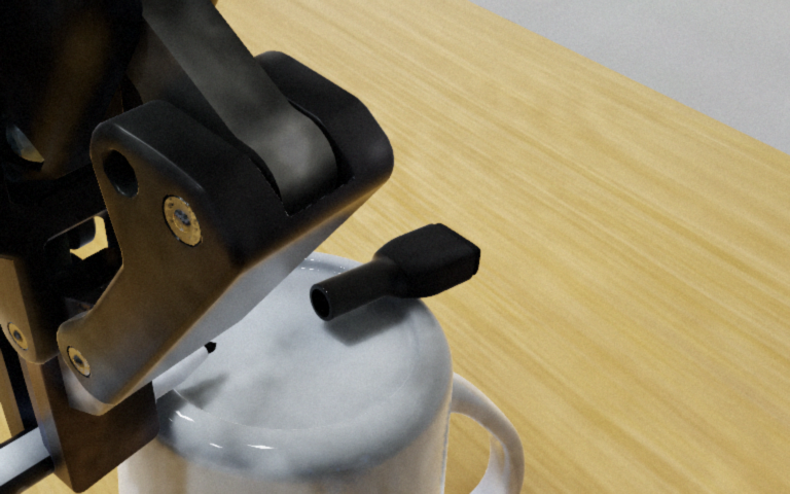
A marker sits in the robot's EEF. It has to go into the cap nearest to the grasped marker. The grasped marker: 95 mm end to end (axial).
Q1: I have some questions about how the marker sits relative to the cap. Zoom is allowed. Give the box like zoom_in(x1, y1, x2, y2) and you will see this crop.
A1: zoom_in(60, 170, 370, 480)
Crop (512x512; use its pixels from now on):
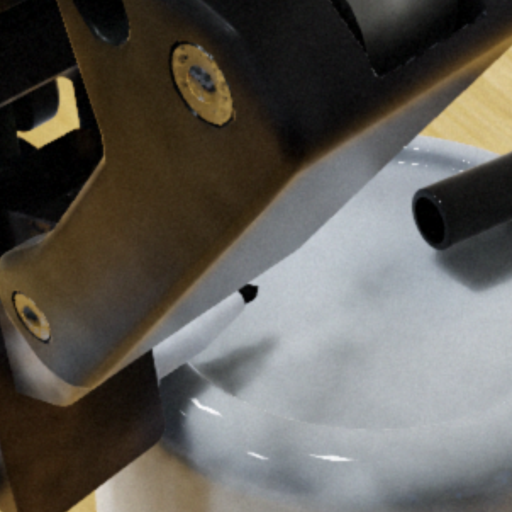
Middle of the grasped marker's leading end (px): [258, 286]
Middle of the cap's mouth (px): [430, 220]
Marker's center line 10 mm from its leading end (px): [202, 320]
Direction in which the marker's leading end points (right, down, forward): [0.61, -0.38, 0.69]
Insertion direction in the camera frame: [0.76, -0.31, 0.57]
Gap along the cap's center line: 0.0278 m
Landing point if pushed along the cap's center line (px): [421, 217]

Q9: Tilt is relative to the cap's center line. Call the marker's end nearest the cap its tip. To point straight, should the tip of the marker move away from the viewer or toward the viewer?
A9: toward

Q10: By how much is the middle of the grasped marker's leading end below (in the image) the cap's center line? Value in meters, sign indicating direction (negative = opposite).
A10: -0.0009

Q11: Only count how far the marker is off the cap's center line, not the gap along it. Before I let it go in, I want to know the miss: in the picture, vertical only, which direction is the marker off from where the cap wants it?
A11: Up

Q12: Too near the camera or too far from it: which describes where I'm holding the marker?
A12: Too far from it.

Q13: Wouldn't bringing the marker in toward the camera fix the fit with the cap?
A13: Yes

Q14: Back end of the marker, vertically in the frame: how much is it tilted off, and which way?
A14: 7.5°, down

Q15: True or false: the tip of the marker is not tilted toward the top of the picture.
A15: False
